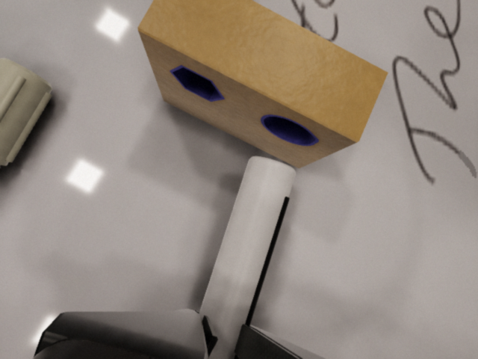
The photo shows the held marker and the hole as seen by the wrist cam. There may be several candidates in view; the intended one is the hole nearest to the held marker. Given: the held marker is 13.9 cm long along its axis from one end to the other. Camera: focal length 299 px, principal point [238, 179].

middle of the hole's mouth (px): [289, 131]
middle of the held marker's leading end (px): [273, 162]
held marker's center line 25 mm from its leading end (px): [251, 231]
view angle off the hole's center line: 69°
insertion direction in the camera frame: [0.43, -0.89, 0.15]
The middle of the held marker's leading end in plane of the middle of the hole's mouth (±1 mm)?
no
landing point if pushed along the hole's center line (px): [287, 133]
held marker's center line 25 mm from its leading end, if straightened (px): [243, 228]
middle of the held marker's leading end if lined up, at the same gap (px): [275, 161]
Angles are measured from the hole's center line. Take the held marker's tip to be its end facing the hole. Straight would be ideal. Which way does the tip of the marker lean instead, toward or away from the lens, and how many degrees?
Toward the lens, 6°
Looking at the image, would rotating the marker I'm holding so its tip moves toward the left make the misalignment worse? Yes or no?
Yes
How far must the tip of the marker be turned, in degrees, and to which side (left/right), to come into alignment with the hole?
7 degrees, right
